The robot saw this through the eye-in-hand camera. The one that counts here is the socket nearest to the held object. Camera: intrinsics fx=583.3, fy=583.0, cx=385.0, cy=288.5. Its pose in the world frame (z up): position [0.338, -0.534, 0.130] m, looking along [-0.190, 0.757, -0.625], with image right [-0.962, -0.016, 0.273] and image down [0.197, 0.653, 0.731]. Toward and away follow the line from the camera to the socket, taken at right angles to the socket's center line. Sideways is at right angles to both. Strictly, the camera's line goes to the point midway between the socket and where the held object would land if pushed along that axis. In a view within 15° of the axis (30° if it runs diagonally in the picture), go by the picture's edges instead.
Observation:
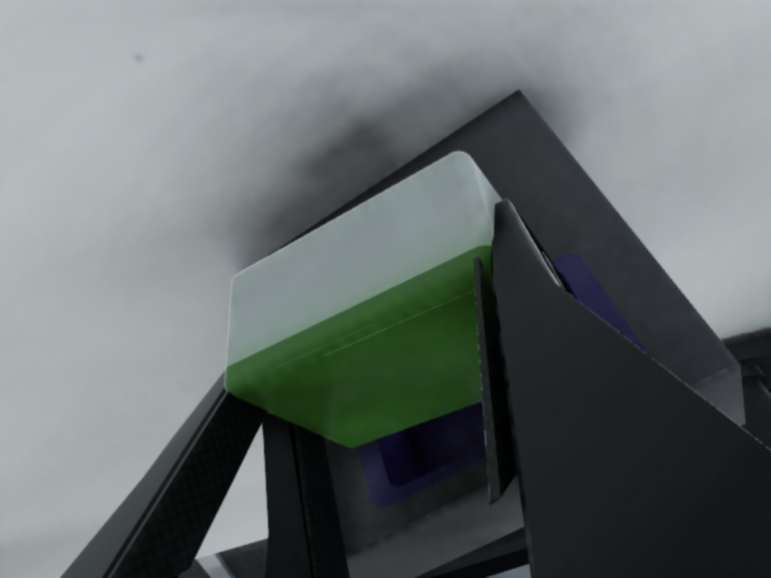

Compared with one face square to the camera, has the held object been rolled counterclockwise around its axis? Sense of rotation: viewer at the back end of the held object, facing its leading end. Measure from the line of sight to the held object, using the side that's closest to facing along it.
No
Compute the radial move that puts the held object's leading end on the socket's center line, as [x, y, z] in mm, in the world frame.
[-2.3, -1.4, 3.4]
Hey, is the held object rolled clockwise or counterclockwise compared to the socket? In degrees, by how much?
10 degrees clockwise
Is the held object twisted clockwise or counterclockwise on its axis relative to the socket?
Clockwise
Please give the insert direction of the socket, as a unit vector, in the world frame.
[-0.52, 0.85, 0.00]
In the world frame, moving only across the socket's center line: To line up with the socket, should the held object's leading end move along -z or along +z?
+z
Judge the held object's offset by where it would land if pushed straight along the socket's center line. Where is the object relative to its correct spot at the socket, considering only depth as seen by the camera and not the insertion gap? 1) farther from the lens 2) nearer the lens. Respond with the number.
1
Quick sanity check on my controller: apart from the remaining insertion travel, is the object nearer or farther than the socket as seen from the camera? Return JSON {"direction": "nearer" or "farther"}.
{"direction": "farther"}
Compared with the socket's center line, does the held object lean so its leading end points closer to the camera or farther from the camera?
Closer
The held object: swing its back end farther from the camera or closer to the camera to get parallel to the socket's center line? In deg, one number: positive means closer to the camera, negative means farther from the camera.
4
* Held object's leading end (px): [445, 356]
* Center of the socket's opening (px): [477, 377]
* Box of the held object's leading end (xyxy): [343, 256, 584, 452]
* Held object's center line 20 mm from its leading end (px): [394, 316]
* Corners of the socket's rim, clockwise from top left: [359, 382], [559, 267], [626, 371], [391, 491]
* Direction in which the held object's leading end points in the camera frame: [0.55, 0.45, 0.70]
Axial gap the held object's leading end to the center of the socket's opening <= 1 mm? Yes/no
No
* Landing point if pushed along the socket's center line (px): [461, 370]
